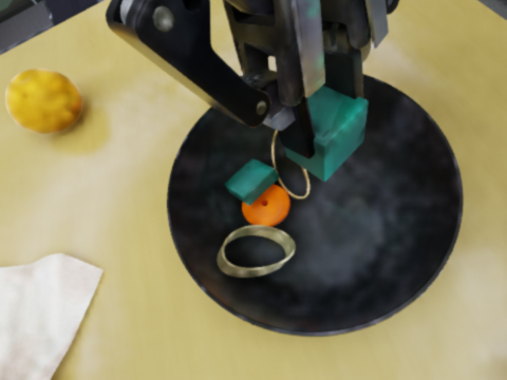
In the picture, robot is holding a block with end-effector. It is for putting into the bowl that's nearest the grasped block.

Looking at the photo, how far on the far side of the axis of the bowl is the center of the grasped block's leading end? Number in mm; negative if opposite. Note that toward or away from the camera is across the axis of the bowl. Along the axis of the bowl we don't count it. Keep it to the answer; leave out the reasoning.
16
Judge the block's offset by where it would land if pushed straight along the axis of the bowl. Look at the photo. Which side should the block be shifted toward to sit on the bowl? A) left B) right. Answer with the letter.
A
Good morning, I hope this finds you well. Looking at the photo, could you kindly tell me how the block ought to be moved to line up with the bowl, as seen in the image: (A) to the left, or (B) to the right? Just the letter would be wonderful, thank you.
A
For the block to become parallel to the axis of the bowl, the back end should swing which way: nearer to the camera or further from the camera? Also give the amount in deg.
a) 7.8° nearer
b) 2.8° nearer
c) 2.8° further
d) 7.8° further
a
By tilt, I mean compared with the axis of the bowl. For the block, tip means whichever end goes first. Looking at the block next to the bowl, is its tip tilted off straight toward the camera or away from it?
Its tip is tilted off toward the camera.
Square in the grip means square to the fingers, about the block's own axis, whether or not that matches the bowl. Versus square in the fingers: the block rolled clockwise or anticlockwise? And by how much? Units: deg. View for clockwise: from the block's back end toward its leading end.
anticlockwise, 0.8°
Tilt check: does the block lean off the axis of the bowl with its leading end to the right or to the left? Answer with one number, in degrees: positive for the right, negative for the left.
1.9
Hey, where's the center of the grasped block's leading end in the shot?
[323, 149]
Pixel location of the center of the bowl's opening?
[296, 177]
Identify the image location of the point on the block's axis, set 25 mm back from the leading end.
[322, 120]
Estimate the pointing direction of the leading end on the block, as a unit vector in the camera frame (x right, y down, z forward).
[0.27, 0.53, 0.81]
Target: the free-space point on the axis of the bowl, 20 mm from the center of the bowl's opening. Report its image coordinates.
[293, 162]
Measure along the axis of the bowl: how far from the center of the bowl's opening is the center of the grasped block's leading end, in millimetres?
4 mm
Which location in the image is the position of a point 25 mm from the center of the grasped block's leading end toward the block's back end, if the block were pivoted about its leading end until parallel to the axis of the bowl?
[324, 125]
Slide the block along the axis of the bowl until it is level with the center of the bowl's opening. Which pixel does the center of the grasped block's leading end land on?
[323, 152]
